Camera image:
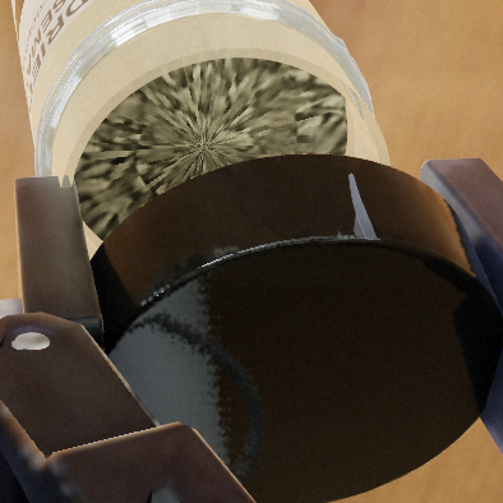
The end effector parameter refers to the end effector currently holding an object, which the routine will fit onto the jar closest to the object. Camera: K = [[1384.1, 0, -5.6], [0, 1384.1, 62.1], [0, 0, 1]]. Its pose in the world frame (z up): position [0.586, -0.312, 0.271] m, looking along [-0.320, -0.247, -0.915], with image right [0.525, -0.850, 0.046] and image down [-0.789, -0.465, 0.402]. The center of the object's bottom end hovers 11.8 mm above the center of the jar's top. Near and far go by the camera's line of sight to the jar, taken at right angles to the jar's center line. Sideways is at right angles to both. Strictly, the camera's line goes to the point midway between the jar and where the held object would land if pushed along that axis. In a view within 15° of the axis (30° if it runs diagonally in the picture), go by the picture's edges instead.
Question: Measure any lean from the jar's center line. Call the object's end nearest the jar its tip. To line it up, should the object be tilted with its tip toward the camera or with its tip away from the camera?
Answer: Tilt it 14° with its tip away from the camera.

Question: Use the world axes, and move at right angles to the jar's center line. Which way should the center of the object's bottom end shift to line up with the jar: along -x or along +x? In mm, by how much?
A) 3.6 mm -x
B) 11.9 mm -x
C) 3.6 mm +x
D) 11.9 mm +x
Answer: C

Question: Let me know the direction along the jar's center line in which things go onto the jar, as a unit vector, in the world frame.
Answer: [0.00, 0.00, -1.00]

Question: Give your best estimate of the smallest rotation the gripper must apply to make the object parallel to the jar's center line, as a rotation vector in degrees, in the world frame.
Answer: [-8, 12, 0]

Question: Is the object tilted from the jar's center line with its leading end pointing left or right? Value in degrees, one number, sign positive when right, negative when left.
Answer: +5

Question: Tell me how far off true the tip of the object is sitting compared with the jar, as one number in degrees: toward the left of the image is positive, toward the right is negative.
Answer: -5°

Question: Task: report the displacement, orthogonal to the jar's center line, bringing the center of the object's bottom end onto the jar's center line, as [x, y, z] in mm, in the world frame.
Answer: [3.6, 6.0, 0.0]

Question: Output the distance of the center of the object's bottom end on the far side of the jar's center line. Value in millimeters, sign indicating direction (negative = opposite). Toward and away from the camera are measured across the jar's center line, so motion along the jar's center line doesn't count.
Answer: +7.0

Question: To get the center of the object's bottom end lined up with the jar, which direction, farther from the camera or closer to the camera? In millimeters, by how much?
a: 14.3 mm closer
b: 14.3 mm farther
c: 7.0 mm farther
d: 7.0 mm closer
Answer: d

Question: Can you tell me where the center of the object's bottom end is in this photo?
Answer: (271, 300)

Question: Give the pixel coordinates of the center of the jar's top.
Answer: (225, 201)

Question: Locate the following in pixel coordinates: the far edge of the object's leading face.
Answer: (321, 413)

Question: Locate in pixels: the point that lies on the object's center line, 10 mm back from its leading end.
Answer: (291, 371)

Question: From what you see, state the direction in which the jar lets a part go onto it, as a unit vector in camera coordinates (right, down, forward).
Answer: [-0.05, -0.40, 0.91]

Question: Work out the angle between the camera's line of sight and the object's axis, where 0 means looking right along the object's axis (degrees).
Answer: 50°

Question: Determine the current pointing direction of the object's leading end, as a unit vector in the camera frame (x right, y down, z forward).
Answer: [-0.06, -0.62, 0.79]

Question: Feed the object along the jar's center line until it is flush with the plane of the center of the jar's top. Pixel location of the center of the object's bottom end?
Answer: (249, 245)
